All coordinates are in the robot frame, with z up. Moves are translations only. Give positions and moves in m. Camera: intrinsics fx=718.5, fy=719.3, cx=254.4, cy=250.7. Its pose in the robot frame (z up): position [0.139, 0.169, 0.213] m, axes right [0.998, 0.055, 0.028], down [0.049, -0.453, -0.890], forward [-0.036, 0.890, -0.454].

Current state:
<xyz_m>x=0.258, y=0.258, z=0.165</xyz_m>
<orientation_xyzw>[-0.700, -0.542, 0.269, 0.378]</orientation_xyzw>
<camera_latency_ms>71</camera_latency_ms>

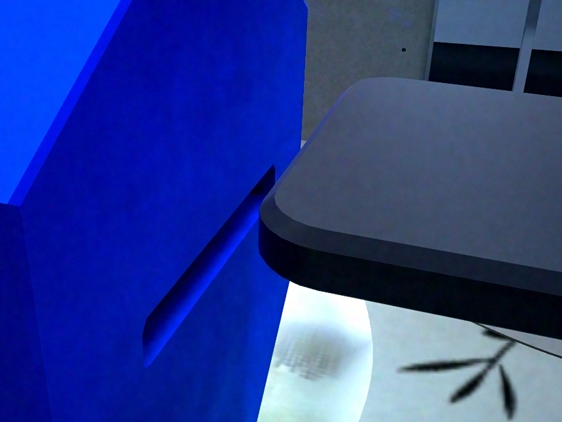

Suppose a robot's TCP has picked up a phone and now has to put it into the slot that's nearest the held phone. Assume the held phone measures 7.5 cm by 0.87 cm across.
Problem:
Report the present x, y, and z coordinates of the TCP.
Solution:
x=0.258, y=0.258, z=0.165
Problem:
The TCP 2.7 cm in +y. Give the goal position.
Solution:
x=0.258, y=0.285, z=0.165
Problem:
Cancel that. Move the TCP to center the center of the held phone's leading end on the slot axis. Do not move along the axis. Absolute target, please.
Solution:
x=0.260, y=0.266, z=0.139
